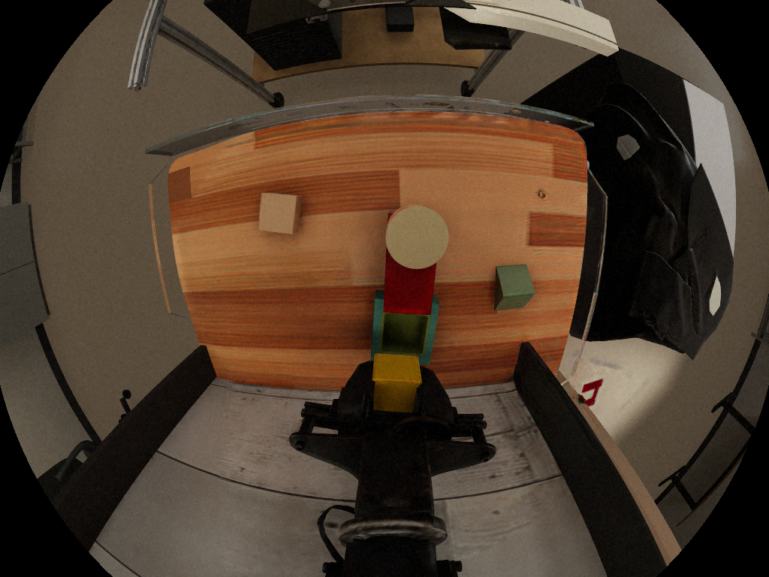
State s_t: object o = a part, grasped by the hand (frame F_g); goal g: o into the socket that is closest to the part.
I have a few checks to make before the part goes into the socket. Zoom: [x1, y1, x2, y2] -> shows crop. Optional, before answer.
[330, 290, 480, 440]
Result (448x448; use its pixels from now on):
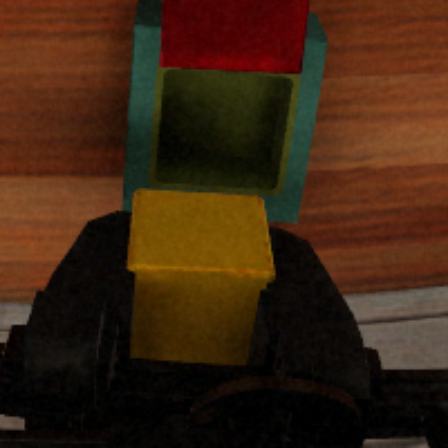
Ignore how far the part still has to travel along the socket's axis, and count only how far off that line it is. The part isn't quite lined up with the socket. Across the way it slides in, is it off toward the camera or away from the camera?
away
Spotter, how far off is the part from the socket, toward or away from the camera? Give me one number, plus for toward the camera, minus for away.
-11 mm
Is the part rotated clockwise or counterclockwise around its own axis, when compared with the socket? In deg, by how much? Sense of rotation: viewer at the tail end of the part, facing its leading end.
Counterclockwise, 0.5°
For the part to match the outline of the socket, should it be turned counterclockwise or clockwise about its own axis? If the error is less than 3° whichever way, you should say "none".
none
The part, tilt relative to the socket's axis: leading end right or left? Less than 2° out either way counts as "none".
none
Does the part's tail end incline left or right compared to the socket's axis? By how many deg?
Right, 0.2°
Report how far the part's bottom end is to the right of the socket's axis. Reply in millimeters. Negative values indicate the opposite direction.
-8
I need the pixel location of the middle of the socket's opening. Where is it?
(222, 131)
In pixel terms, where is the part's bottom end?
(193, 243)
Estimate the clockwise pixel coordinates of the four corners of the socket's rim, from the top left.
(164, 68), (293, 77), (276, 190), (154, 182)
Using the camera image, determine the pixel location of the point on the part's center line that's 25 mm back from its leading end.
(195, 313)
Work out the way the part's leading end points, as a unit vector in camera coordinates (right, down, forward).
[0.02, -0.32, 0.95]
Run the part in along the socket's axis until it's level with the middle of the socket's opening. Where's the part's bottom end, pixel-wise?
(192, 168)
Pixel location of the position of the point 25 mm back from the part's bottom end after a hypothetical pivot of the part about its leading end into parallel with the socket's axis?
(194, 312)
